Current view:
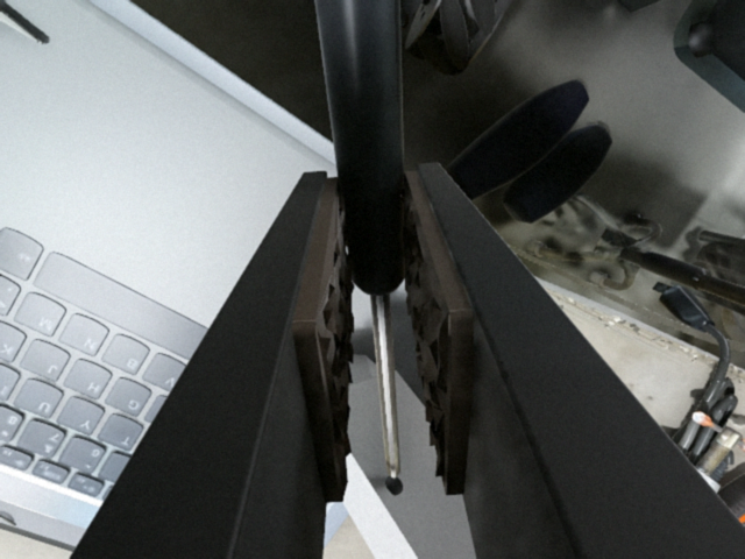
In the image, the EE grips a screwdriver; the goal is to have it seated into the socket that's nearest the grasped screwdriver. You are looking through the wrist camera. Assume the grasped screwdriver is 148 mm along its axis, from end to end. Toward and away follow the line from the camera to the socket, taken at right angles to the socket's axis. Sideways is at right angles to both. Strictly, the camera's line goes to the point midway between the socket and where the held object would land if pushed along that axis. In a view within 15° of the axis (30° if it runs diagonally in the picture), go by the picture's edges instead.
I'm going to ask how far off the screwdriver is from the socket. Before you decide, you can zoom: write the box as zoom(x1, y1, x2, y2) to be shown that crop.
zoom(350, 390, 470, 510)
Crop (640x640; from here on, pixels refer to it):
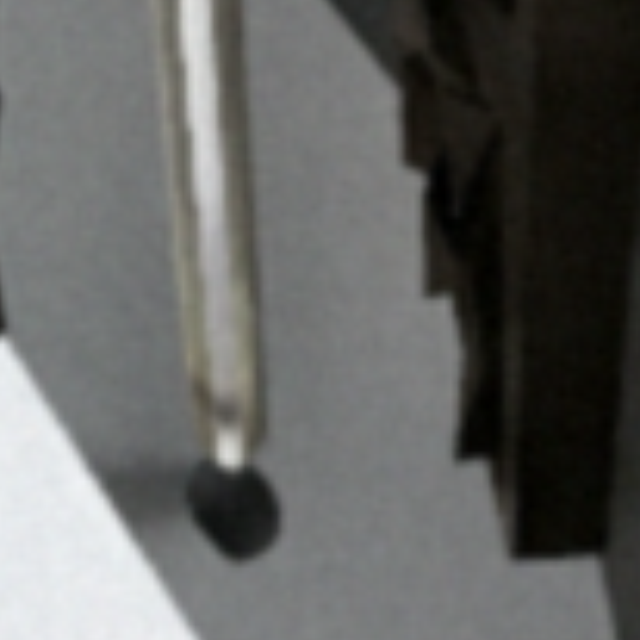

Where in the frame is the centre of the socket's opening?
(234, 508)

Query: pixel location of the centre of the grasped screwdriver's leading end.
(234, 475)

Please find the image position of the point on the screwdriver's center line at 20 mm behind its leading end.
(218, 263)

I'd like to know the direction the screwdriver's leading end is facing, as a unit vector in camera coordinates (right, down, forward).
[0.07, 0.81, 0.59]

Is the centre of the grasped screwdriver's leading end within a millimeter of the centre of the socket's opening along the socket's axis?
yes

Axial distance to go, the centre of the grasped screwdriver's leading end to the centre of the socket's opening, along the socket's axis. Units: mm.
0 mm

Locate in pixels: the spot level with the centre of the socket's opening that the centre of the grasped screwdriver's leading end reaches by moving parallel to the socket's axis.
(233, 476)

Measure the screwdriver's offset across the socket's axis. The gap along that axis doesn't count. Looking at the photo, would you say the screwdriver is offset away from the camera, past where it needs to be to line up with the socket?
Yes

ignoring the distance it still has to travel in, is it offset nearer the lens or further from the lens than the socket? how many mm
further from the lens, 2 mm

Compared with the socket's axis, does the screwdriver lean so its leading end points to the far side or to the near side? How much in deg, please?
18° to the far side

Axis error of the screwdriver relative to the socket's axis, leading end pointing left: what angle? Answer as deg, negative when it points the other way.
-20

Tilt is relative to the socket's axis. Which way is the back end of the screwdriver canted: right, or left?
It's canted left.
